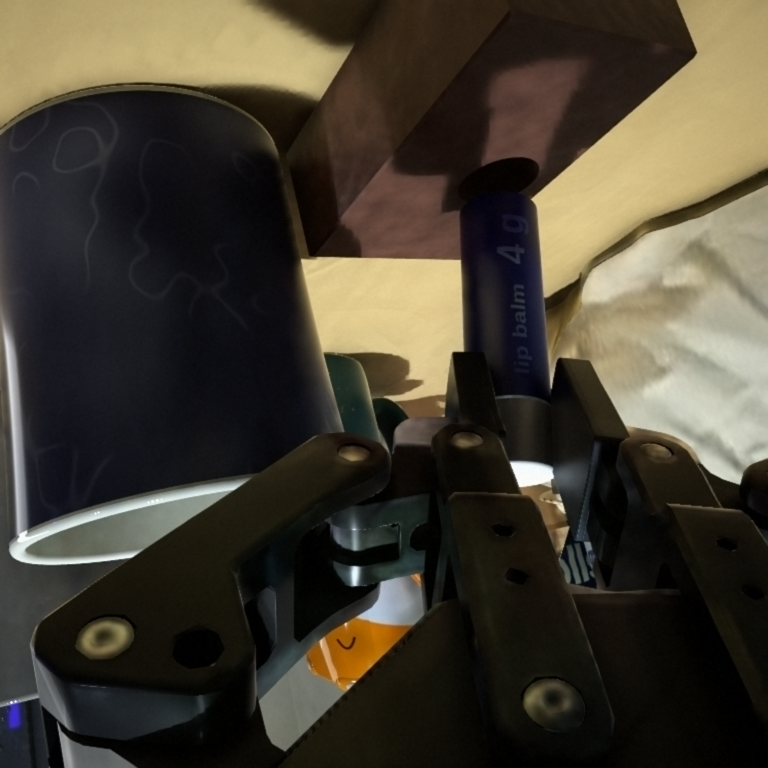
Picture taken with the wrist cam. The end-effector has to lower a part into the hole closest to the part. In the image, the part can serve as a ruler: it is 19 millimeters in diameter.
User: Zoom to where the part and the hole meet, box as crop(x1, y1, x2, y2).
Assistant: crop(320, 140, 710, 530)
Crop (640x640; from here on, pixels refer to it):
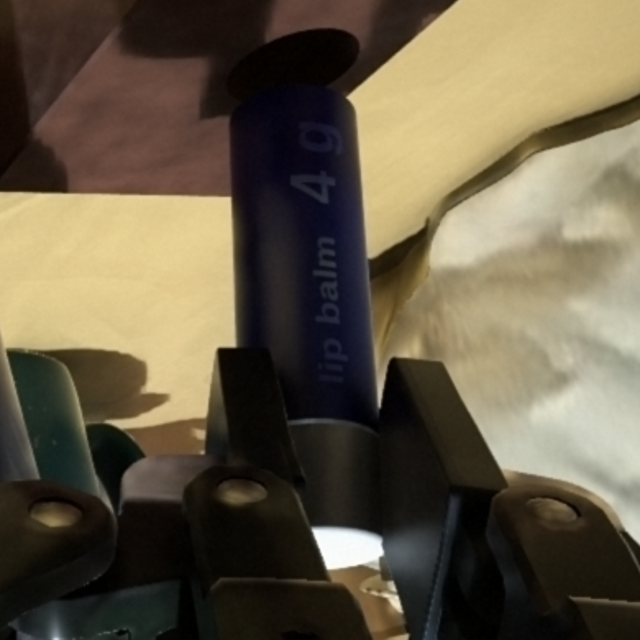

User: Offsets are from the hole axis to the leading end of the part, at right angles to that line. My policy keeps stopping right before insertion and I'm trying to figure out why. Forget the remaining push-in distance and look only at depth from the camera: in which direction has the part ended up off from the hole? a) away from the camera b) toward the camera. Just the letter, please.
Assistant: a

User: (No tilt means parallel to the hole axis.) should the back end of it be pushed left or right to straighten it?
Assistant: right

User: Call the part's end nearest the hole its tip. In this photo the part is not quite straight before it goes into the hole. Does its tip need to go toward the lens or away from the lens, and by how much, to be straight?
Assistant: Toward the lens, 11°

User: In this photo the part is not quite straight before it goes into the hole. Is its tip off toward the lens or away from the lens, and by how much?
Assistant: Away from the lens, 11°

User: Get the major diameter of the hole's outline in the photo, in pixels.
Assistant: 140 px

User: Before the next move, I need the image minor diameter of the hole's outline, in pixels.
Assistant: 63 px

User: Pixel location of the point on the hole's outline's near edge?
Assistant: x=283, y=36

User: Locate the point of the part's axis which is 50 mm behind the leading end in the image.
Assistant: x=308, y=430

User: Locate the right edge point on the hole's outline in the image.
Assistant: x=359, y=44

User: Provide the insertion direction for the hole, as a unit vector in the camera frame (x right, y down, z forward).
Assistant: [-0.23, -0.94, 0.26]

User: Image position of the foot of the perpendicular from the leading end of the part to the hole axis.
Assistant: x=301, y=98

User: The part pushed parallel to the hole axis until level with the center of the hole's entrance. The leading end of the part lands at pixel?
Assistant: x=283, y=91

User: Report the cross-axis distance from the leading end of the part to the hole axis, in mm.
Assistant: 7 mm
